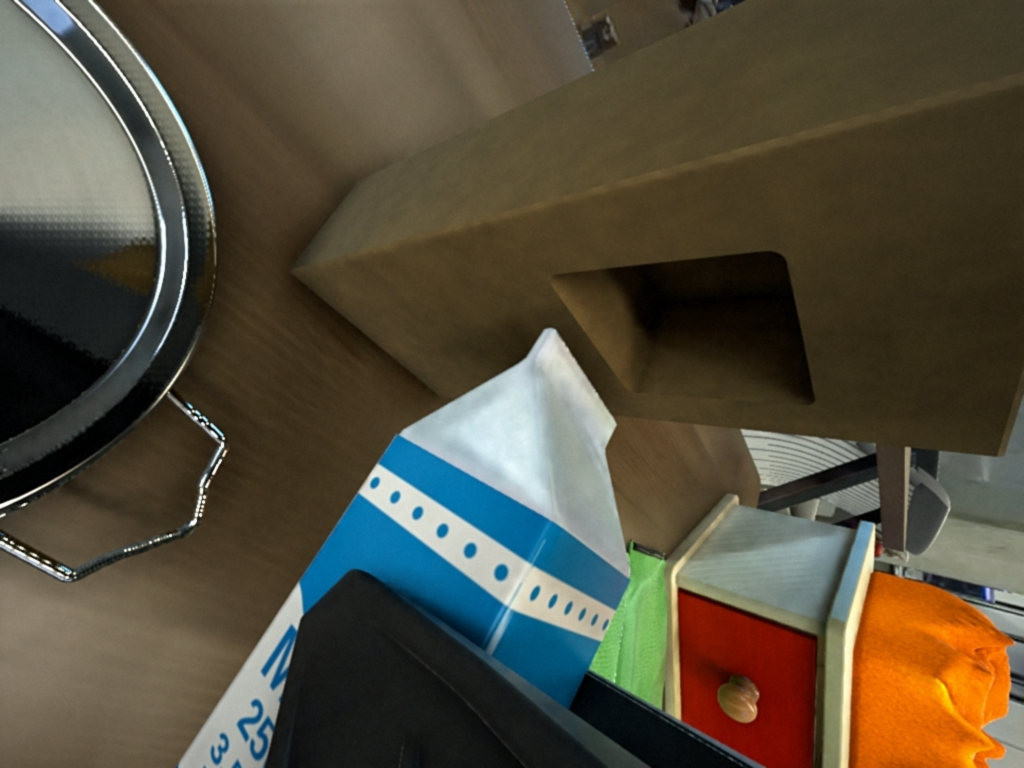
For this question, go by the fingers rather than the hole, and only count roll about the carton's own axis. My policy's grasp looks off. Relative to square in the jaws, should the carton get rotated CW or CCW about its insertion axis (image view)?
CCW

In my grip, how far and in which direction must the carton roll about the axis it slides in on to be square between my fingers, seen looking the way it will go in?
7° counterclockwise

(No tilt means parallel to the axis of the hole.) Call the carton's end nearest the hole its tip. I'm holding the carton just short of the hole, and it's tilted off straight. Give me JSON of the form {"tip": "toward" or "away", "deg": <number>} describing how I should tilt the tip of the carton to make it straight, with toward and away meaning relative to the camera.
{"tip": "away", "deg": 6}

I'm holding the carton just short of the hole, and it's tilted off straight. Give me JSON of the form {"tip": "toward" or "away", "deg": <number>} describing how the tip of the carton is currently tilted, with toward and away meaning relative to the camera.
{"tip": "toward", "deg": 6}

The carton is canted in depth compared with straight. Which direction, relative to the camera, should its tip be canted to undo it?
Away from the camera

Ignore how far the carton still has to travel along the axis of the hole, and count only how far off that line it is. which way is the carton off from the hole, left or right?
left

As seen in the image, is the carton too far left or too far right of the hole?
Too far left

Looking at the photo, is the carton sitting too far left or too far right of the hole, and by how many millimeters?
Too far left, 14 mm

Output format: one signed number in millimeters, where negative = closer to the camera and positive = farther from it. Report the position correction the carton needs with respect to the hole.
-14

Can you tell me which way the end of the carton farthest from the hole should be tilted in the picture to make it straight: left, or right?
Right

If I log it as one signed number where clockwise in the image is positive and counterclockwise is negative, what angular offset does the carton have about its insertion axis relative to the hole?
7°

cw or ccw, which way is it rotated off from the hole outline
cw
